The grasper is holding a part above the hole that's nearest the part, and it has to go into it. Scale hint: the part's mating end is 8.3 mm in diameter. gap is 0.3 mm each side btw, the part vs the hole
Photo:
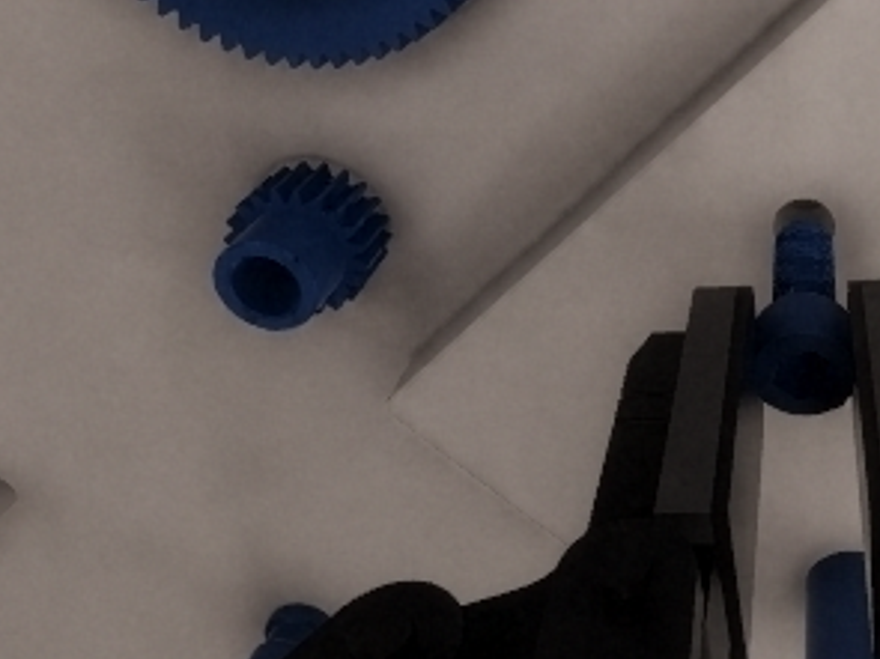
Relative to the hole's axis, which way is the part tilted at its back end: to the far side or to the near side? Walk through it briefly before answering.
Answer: Leading end at (803, 243)
20 mm back along its center line: (802, 331)
If it were straight, that would be at (800, 322)
The difference has a component of 9.6 px to the far side
At about 6.72 px/mm, that's 9.6 / 6.72 = 1.4 mm
Its back end leans asin(1.4 / 20) = 4° that way, so its leading end points to the near side
Final answer: far side
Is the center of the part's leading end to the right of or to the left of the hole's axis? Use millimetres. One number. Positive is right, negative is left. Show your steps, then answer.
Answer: Leading end at (803, 243), hole at (803, 227)
Gap along the axis ≈ 6.3 mm
Pushed straight in, it lands at (804, 222)
Its miss has a component of 0.6 px right
Scale that way ≈ 6.81 px/mm
Offset = 0.6 / 6.81 = 0.1 mm
Final answer: 0.1
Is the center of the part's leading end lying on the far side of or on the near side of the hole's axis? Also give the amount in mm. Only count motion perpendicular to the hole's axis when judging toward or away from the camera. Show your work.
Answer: Leading end at (803, 243), hole at (803, 227)
Gap along the axis ≈ 6.3 mm
Pushed straight in, it lands at (804, 222)
Its miss has a component of 4.7 px to the near side
Scale that way ≈ 5.99 px/mm
Offset = 4.7 / 5.99 = 0.8 mm
Final answer: 0.8 mm to the near side
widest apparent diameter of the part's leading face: 59 px
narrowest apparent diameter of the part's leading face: 48 px
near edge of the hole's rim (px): (804, 199)
